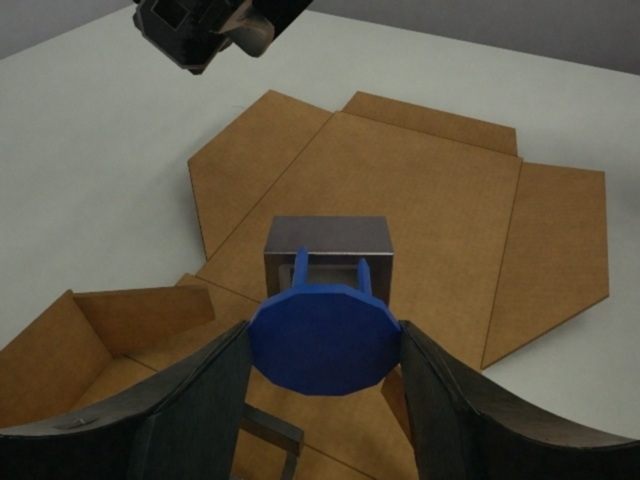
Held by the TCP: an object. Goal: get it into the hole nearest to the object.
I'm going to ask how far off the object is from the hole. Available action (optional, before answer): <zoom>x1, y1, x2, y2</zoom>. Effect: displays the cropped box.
<zoom>230, 170, 440, 380</zoom>
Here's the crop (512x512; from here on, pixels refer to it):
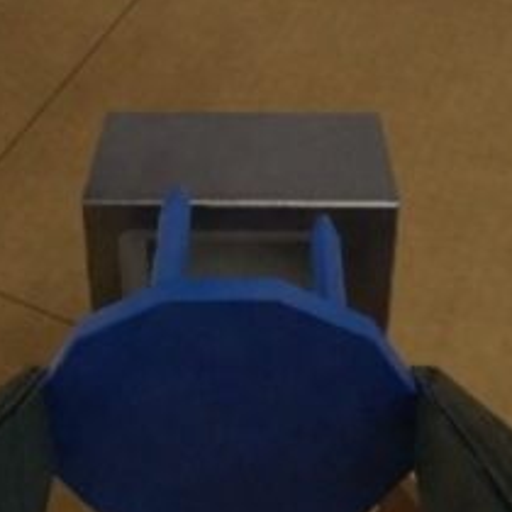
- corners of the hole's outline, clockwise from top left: [129, 238], [325, 240], [318, 391], [138, 388]

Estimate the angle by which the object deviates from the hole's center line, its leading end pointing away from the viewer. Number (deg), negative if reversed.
-6

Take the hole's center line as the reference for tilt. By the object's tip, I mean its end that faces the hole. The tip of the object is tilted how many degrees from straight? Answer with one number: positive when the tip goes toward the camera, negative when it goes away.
+6°

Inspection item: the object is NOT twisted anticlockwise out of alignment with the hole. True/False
True

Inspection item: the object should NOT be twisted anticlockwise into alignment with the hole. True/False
False
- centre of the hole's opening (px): [227, 318]
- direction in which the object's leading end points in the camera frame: [0.03, -0.58, 0.81]
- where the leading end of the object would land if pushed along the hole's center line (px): [233, 250]
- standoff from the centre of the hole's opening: 2.6 mm
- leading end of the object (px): [233, 259]

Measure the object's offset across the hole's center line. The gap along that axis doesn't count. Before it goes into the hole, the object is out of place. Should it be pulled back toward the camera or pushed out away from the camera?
Pushed out

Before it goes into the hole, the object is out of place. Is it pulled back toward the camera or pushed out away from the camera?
Pulled back

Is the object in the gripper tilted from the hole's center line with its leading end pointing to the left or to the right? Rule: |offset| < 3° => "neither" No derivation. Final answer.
neither
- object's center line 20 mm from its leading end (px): [230, 345]

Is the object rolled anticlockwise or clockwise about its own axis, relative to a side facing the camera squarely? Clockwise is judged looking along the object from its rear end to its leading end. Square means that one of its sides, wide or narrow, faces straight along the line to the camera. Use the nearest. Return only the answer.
clockwise
